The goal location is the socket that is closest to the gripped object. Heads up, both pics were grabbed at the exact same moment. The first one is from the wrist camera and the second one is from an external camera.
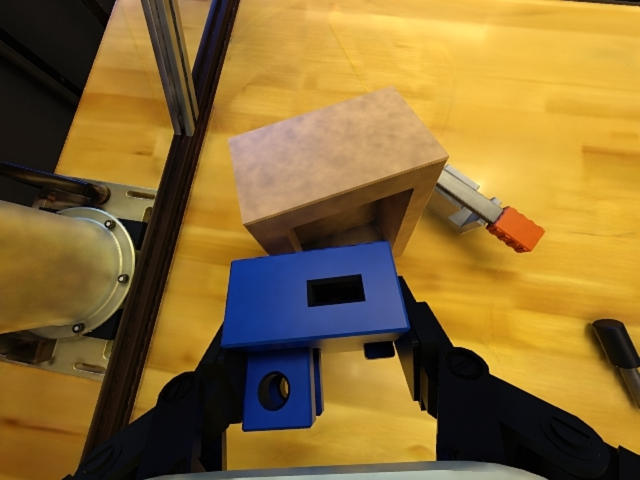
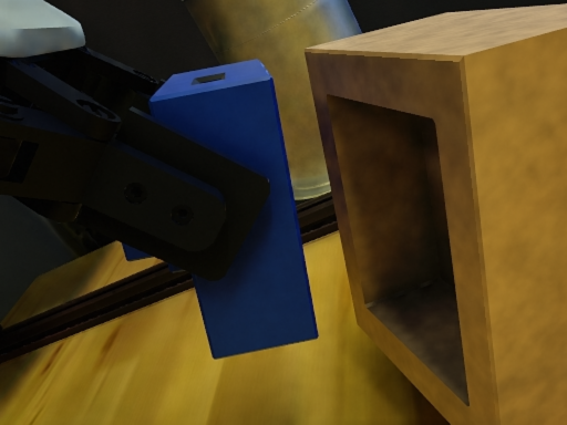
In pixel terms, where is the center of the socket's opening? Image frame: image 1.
(350, 245)
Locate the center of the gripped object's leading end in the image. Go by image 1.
(321, 282)
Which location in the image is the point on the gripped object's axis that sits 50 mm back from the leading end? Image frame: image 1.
(329, 395)
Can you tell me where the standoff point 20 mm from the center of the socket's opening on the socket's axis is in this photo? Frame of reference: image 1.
(362, 273)
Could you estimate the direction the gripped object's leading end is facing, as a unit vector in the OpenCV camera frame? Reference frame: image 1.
[-0.07, -0.87, 0.49]
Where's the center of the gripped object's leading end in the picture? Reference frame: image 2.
(287, 187)
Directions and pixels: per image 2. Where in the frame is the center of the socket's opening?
(391, 236)
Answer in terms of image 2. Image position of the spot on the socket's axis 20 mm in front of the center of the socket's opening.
(331, 257)
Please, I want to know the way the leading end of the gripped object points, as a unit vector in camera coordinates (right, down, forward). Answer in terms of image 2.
[0.98, -0.19, 0.03]
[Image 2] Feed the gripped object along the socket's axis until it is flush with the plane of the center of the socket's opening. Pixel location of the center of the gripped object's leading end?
(349, 168)
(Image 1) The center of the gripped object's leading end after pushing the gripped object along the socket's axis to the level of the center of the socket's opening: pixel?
(309, 246)
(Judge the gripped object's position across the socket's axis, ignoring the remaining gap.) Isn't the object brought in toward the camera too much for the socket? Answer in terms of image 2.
No
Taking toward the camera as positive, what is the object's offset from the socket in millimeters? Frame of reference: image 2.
-16 mm
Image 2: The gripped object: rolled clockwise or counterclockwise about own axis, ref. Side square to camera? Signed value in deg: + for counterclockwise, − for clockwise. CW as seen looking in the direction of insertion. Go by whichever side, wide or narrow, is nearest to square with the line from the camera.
-17
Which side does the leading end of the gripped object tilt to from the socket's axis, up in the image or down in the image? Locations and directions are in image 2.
down
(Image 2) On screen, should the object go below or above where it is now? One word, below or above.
below
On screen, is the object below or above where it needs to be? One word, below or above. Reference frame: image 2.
above
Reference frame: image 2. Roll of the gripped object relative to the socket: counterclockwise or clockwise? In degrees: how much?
counterclockwise, 1°
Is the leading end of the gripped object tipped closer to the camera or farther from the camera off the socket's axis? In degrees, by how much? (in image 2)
closer, 11°
